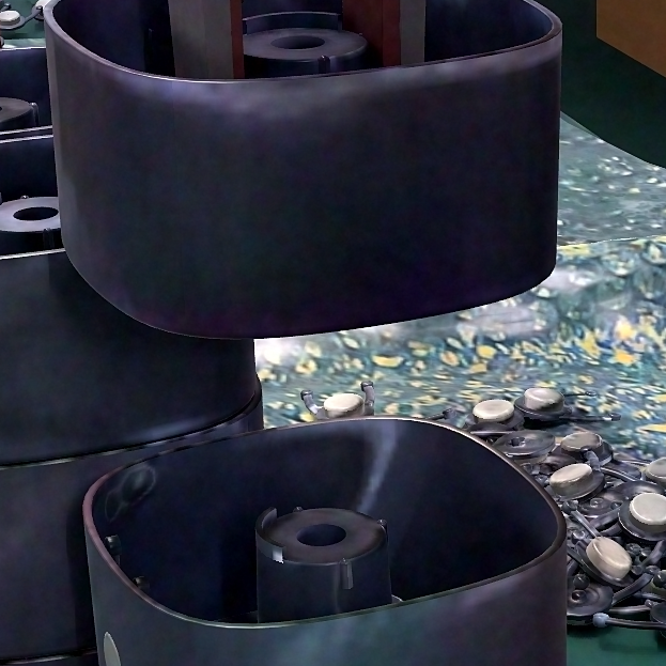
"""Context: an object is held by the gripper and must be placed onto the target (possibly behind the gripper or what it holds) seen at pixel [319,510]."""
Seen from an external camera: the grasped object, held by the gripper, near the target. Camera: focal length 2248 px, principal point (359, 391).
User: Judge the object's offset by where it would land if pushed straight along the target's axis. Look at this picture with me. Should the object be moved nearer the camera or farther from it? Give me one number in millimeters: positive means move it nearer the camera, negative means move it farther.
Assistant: +5 mm

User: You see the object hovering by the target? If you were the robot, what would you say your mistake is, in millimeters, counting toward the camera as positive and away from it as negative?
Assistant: -5 mm

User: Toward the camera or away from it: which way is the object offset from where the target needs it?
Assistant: Away
